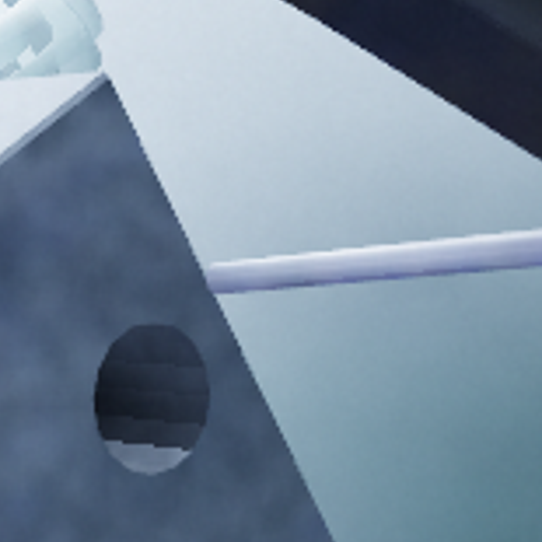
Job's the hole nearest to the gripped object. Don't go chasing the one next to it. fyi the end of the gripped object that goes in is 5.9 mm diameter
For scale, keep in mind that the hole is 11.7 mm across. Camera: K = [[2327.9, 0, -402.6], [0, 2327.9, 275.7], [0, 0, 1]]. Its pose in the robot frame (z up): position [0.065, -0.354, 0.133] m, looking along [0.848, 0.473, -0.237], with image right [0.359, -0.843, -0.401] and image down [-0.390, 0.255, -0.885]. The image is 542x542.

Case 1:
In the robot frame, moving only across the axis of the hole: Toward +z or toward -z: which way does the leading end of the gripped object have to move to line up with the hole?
-z

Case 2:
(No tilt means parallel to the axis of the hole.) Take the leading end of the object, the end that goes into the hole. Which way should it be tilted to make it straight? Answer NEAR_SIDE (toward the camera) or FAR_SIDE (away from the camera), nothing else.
NEAR_SIDE

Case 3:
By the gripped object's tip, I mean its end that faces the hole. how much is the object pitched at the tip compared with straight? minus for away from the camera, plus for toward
-3°

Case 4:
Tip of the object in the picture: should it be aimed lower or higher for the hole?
higher

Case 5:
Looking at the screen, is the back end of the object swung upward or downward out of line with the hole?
upward

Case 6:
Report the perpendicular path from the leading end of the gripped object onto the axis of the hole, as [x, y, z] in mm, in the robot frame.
[-2.2, 1.5, -9.1]

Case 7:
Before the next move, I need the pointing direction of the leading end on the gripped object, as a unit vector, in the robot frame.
[0.59, 0.81, -0.09]

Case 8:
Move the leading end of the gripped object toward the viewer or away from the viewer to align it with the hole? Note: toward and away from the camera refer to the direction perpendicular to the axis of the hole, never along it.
Away
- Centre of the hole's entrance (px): x=152, y=397
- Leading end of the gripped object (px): x=214, y=279
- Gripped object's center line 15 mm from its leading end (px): x=362, y=266
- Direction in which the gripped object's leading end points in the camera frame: [-0.43, 0.06, 0.90]
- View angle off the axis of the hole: 42°

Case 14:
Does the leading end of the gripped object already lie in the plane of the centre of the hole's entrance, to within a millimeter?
No
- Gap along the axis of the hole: 9 mm
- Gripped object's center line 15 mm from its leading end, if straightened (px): x=372, y=282
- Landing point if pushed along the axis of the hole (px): x=135, y=277
